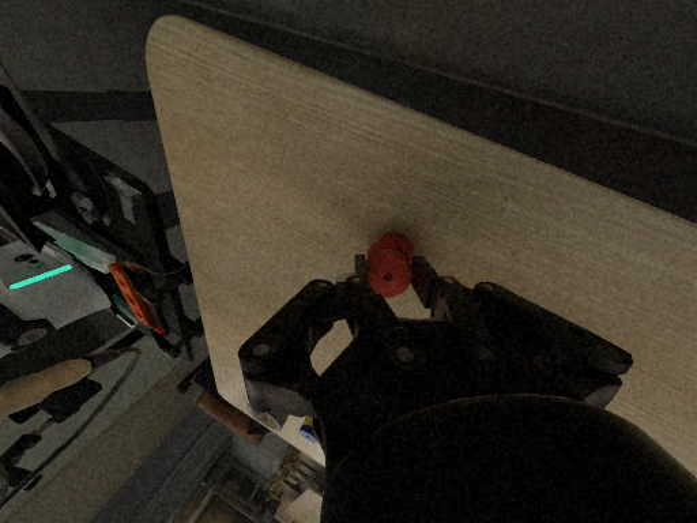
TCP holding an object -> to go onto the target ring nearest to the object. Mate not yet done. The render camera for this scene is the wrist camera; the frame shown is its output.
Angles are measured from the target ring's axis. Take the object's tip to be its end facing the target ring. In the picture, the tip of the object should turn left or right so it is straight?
right

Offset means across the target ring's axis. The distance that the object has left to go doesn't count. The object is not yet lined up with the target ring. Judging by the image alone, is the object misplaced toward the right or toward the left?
Toward the right

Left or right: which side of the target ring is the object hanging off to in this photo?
right

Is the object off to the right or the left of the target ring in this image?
The right

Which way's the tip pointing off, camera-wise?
Away from the camera.

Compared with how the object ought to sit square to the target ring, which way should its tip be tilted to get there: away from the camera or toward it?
Toward it

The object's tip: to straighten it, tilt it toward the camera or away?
Toward, by 22°.

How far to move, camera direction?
2.1 mm away from the camera.

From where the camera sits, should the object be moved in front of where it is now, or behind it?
behind

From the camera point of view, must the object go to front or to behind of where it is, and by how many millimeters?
To behind, 2.1 mm
